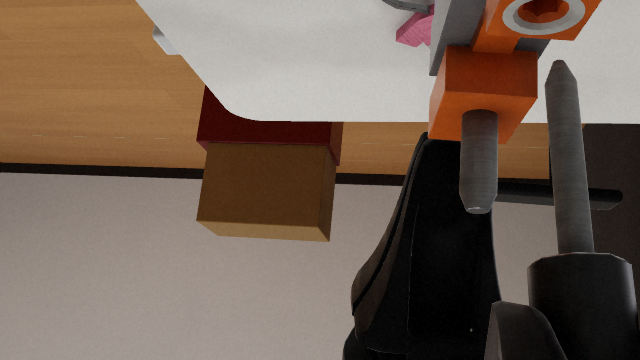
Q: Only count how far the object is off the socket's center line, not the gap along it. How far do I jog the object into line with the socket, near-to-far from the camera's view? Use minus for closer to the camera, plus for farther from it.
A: -7.3 mm

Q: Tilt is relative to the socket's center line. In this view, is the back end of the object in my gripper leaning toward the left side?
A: No

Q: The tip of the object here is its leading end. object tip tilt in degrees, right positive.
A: -4

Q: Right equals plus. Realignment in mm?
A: -2.7 mm

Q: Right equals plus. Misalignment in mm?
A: 2.7 mm
